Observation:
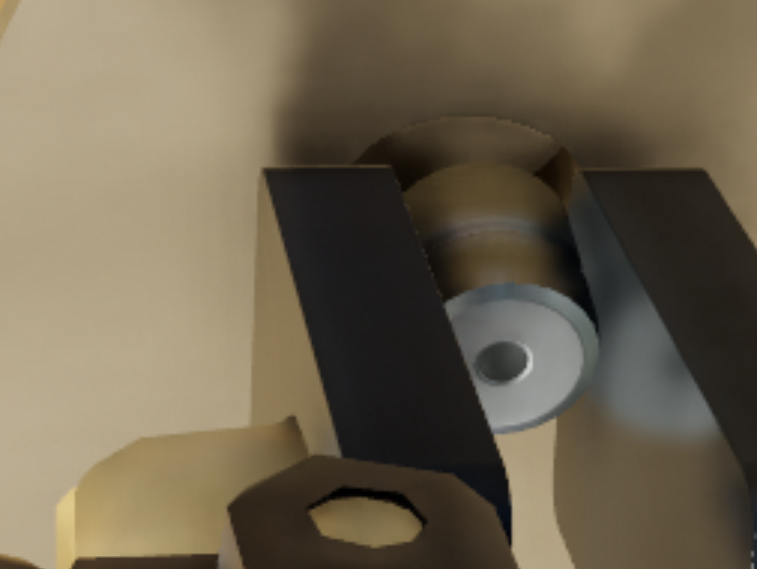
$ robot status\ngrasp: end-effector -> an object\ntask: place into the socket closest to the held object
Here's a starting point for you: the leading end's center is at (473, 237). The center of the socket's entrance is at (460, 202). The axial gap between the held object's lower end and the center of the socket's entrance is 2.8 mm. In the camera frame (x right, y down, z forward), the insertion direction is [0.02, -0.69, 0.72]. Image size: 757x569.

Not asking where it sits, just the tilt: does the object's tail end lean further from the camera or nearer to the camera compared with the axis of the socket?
Nearer
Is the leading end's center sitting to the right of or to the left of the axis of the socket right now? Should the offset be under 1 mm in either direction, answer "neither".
neither
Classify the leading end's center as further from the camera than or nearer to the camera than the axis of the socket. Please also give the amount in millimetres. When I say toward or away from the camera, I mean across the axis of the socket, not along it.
0 mm
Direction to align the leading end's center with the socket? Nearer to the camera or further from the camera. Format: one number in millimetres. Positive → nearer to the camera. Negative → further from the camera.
0
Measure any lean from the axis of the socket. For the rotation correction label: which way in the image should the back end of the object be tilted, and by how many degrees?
Left, 4°
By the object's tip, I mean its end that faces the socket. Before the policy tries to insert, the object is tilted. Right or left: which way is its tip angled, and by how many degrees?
Left, 4 degrees
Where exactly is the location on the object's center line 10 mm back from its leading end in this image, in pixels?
(501, 352)
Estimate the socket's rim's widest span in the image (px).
252 px
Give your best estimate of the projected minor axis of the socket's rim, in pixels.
166 px
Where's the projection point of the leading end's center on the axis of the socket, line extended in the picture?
(464, 241)
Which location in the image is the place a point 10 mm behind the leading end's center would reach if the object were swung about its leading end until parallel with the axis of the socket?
(489, 381)
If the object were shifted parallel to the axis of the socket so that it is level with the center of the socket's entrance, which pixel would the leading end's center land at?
(469, 199)
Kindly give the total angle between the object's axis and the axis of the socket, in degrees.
12°
